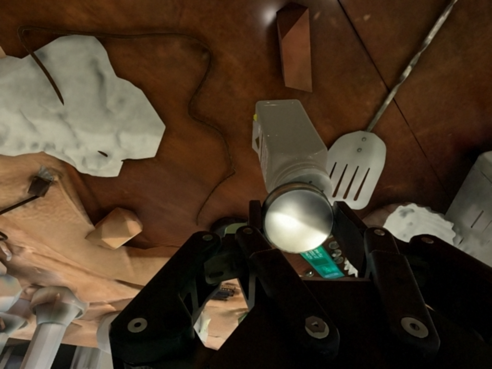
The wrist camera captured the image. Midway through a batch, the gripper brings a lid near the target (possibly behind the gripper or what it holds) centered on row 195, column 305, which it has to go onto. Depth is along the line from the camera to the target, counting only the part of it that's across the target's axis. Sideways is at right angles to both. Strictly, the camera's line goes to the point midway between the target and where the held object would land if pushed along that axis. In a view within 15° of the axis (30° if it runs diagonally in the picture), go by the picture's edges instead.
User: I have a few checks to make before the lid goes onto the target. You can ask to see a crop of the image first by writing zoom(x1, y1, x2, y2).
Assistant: zoom(220, 120, 370, 270)
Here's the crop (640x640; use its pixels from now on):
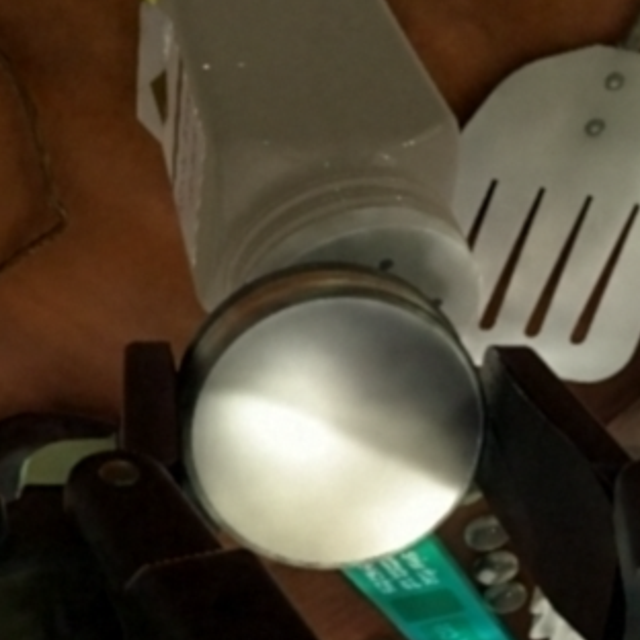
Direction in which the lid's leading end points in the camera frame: [0.01, -0.27, 0.96]
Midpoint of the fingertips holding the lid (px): [315, 393]
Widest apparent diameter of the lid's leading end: 302 px
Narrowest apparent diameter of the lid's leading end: 275 px
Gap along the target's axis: 15 mm
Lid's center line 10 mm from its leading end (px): [333, 431]
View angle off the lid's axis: 25 deg

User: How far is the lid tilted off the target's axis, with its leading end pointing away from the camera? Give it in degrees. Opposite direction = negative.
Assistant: 28
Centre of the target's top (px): [362, 321]
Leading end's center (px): [321, 404]
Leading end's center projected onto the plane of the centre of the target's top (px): [296, 331]
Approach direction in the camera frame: [-0.12, -0.68, 0.72]
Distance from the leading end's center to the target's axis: 11 mm
